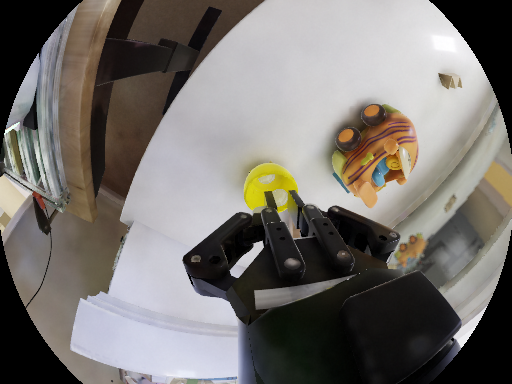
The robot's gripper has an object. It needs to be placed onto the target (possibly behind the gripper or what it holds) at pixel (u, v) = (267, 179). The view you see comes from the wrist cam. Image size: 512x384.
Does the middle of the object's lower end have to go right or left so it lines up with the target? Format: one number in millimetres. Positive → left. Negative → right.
+6.2

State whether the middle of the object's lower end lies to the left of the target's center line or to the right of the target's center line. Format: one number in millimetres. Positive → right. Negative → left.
+6.2

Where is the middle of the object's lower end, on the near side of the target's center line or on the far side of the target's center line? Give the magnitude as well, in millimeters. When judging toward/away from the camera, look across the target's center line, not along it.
Near side, 0.5 mm

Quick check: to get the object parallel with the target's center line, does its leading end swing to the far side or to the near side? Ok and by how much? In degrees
Near side, 3 deg
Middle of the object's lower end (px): x=278, y=196
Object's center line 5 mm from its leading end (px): x=279, y=199
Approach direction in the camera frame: [-0.10, -0.62, 0.77]
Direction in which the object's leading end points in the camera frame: [-0.07, -0.58, 0.81]
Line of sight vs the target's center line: 36 deg
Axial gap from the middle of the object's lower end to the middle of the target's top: 33.8 mm
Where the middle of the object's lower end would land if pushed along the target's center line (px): x=272, y=177
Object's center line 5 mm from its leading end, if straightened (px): x=279, y=199
